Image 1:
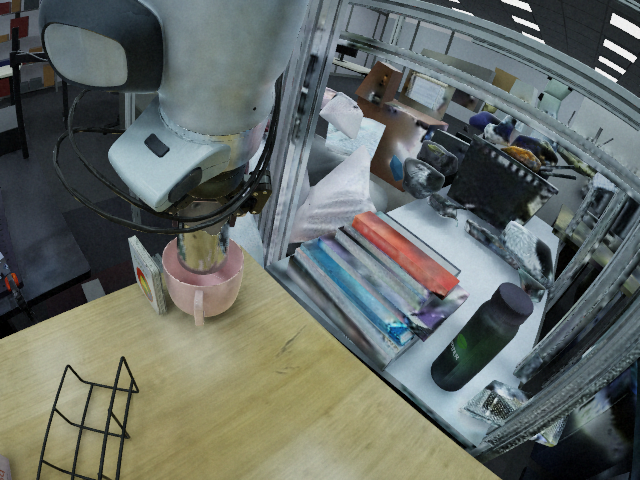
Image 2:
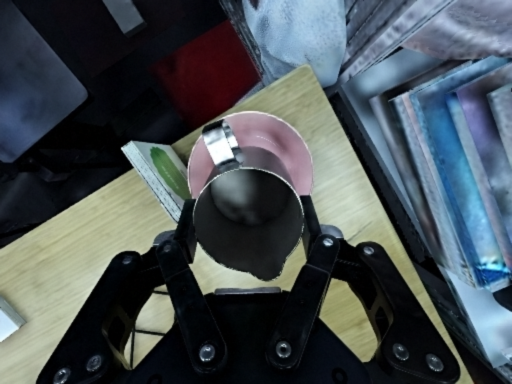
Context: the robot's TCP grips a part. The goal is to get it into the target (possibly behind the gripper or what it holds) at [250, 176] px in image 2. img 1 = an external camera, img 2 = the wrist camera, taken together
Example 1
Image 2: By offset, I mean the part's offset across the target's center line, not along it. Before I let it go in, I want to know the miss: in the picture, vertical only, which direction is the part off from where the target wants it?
Down
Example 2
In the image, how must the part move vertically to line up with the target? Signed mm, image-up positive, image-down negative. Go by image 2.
+9.5 mm
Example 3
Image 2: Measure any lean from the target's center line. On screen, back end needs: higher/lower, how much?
Higher, 7.8°
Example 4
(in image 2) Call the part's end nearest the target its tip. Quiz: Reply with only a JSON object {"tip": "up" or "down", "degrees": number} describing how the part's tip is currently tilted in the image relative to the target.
{"tip": "up", "degrees": 7.8}
